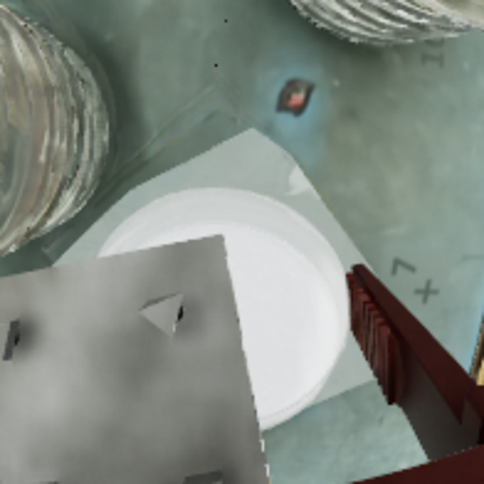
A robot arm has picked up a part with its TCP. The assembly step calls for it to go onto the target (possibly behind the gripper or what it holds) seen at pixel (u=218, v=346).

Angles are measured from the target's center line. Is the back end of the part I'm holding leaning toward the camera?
No.

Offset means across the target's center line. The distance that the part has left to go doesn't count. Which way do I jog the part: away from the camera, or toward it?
away

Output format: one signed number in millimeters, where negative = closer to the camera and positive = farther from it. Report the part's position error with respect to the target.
-13.4

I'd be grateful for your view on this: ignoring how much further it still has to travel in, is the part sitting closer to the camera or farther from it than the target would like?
closer
